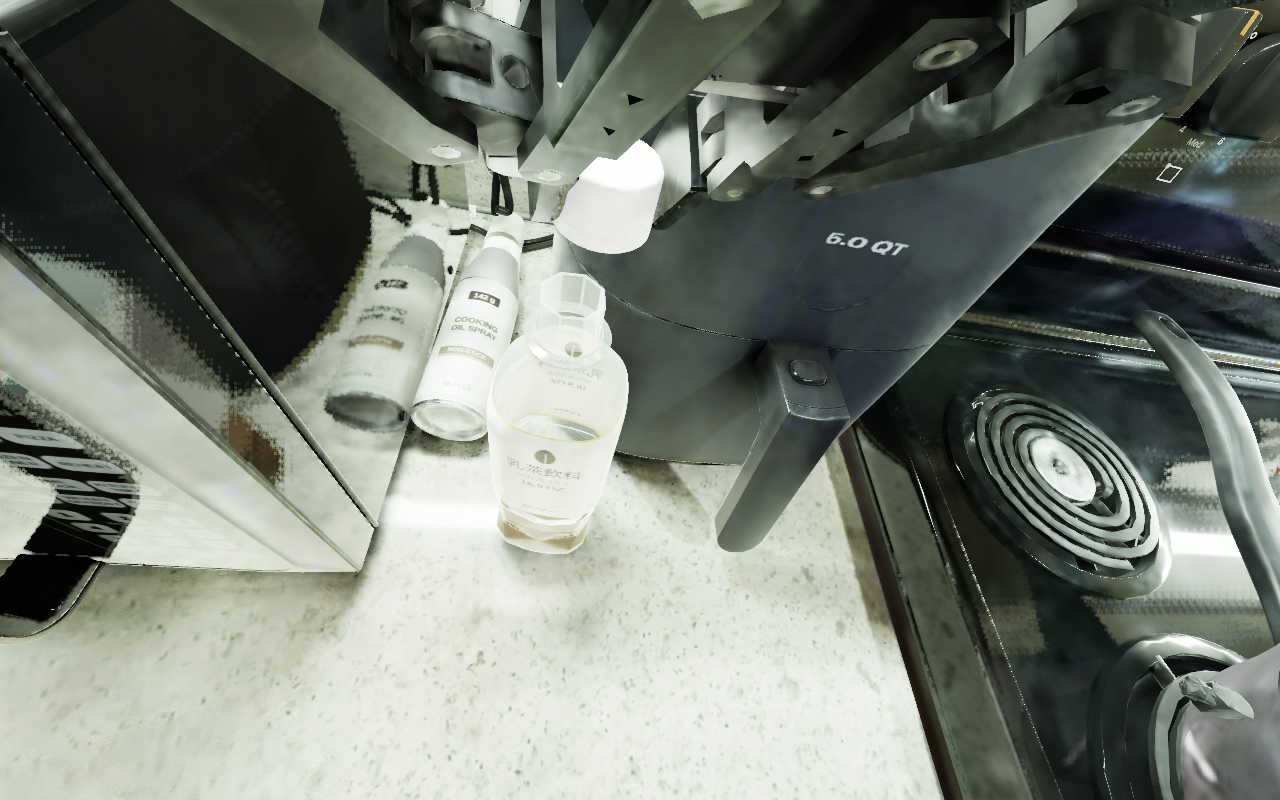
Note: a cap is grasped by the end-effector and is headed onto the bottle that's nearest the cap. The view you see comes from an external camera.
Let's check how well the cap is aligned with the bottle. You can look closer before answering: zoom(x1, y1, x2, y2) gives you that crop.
zoom(460, 120, 740, 400)
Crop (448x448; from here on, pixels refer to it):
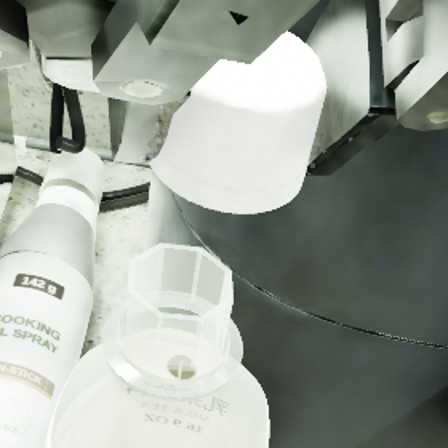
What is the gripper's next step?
Move the cap 5.4 mm left. Then slide it straight on.
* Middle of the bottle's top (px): (181, 280)
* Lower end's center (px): (226, 160)
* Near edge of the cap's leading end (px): (219, 212)
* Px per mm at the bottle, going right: 4.7
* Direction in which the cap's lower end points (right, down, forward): [-0.23, 0.54, 0.81]
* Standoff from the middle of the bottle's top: 30.8 mm
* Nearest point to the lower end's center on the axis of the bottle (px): (196, 157)
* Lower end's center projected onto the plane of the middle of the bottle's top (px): (206, 282)
